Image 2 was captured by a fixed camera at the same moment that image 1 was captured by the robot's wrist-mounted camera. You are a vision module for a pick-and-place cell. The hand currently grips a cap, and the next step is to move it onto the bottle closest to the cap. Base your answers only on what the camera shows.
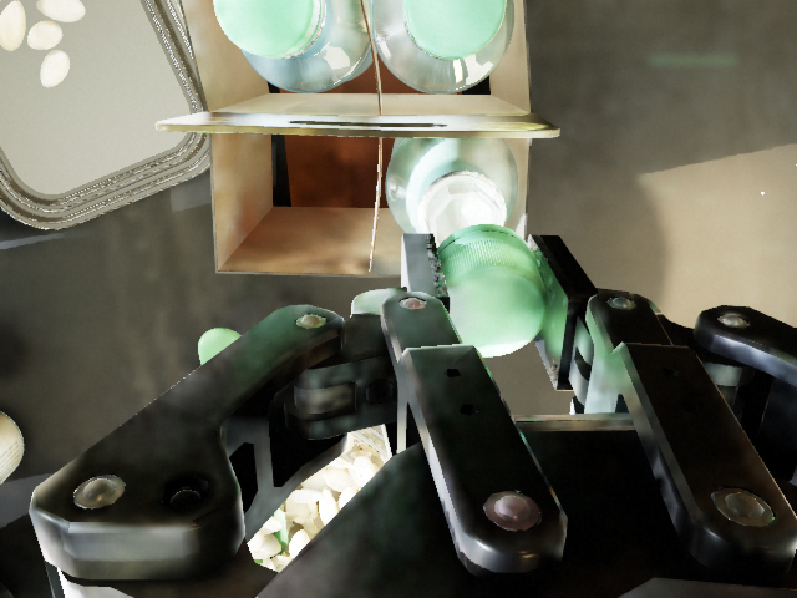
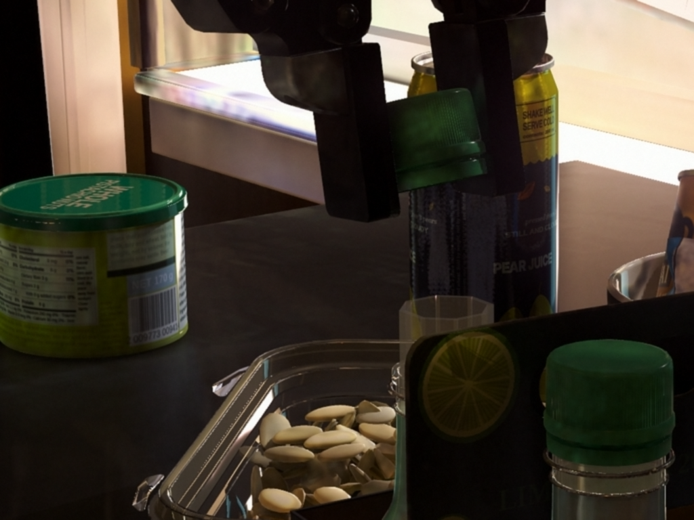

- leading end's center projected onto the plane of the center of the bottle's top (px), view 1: (471, 240)
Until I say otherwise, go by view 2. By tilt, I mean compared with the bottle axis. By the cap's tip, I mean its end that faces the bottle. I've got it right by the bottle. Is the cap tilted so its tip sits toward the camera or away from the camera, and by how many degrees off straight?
Tip toward the camera, 14°
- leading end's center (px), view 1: (480, 268)
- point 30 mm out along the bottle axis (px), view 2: (445, 172)
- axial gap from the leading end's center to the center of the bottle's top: 26 mm
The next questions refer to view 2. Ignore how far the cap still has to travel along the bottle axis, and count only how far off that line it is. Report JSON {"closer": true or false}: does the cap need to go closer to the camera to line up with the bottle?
{"closer": true}
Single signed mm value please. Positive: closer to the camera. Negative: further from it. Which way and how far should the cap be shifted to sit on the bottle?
2
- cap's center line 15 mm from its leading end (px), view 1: (490, 305)
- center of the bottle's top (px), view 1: (466, 228)
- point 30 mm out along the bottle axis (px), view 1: (476, 257)
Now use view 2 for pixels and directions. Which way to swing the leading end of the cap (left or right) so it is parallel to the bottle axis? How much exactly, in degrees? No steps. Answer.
left, 11°
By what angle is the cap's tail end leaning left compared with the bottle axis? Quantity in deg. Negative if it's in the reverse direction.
11
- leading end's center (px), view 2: (431, 185)
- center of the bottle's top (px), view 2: (446, 307)
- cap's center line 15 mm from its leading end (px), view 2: (416, 117)
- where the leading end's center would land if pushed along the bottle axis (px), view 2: (432, 304)
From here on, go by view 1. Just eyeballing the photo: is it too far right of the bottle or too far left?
It's too far right.
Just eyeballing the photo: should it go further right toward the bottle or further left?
It should go further left.
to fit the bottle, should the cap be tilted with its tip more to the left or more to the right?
right
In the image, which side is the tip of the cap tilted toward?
Left
